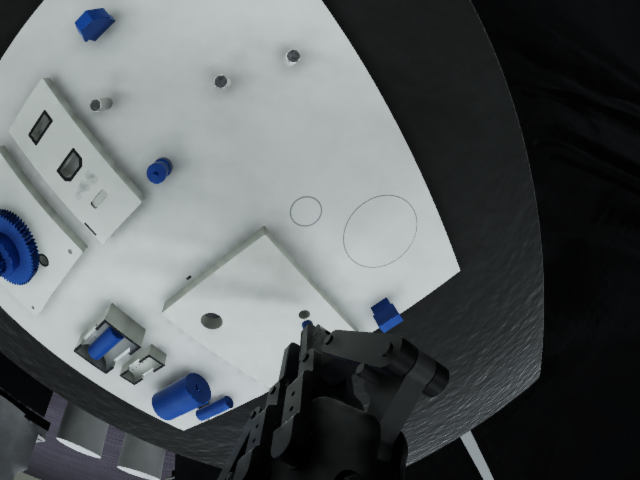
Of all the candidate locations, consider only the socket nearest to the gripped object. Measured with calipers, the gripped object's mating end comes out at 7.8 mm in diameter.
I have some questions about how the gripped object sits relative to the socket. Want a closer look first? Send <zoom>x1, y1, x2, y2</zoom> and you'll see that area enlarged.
<zoom>250, 260, 350, 360</zoom>
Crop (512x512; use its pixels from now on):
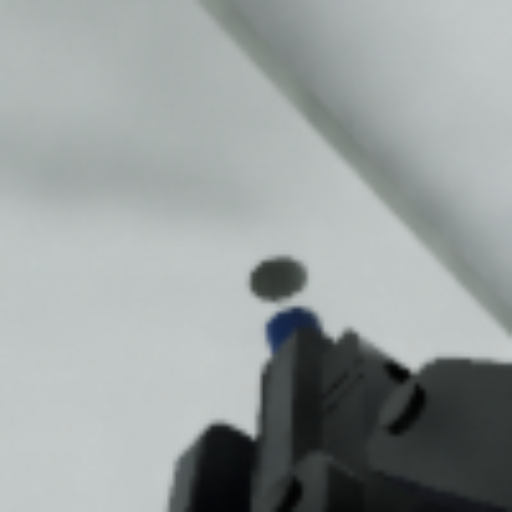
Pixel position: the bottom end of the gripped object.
(292, 325)
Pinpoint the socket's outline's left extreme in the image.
(250, 287)
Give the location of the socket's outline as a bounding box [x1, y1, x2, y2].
[249, 258, 306, 301]
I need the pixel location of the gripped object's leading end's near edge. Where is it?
(286, 306)
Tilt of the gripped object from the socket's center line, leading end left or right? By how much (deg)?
Unclear from this view: probably between 13° left and 22° right. A closer look or another angle would help.
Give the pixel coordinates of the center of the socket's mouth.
(278, 280)
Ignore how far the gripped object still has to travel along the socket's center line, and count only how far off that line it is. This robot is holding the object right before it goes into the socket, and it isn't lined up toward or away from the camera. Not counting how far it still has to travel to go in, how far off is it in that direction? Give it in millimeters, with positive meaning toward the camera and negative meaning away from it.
+10.0 mm
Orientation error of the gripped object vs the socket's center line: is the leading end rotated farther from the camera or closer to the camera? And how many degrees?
Unclear from this view: probably between 12° closer and 22° farther. A closer look or another angle would help.
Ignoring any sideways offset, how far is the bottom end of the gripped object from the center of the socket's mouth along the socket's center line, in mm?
20.0 mm
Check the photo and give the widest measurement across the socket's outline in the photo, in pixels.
58 px
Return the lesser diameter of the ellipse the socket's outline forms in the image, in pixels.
41 px
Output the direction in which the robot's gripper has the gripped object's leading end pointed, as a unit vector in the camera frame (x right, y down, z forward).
[-0.23, -0.47, 0.85]
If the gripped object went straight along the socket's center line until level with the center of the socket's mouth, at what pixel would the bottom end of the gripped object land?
(266, 233)
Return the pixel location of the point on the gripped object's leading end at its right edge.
(319, 317)
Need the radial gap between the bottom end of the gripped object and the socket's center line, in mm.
10.0 mm
